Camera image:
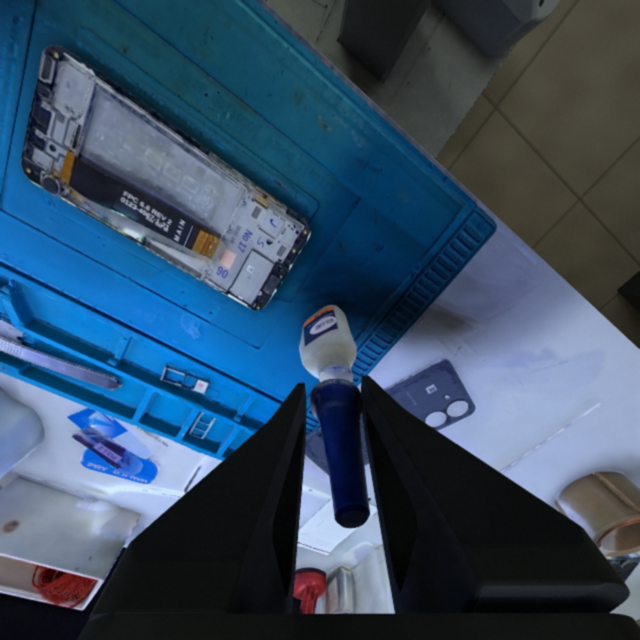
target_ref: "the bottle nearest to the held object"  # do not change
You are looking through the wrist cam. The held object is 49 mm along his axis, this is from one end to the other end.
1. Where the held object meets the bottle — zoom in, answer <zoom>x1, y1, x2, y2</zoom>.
<zoom>200, 310, 440, 550</zoom>
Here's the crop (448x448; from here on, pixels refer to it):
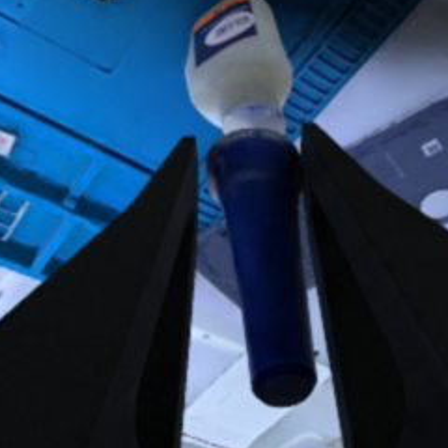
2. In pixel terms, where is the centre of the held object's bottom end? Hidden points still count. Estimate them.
x=252, y=163
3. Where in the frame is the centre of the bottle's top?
x=254, y=127
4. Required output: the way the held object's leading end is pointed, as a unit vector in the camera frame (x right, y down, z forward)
[-0.05, -0.40, 0.91]
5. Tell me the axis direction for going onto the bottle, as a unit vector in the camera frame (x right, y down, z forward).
[-0.03, -0.40, 0.92]
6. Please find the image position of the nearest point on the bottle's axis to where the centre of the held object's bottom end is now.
x=261, y=177
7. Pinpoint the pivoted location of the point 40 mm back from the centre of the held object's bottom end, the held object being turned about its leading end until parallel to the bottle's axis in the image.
x=274, y=332
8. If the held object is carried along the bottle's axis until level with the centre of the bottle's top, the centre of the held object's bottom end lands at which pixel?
x=246, y=115
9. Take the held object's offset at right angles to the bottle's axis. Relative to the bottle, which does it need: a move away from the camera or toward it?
away
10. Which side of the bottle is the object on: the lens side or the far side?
the lens side
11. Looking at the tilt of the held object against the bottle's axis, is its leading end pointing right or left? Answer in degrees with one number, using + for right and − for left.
-1
